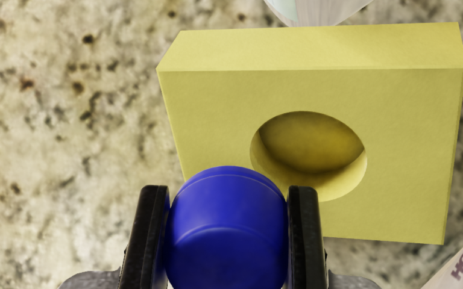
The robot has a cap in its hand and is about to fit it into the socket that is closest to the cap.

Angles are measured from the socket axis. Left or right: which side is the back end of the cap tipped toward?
Right

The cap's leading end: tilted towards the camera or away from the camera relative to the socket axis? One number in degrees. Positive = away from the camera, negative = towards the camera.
9
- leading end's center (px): (230, 210)
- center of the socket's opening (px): (306, 159)
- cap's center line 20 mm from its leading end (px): (226, 263)
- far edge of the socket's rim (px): (294, 199)
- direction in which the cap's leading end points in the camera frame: [0.05, -0.51, 0.86]
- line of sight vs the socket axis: 40°
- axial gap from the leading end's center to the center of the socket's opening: 26 mm
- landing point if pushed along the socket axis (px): (250, 148)
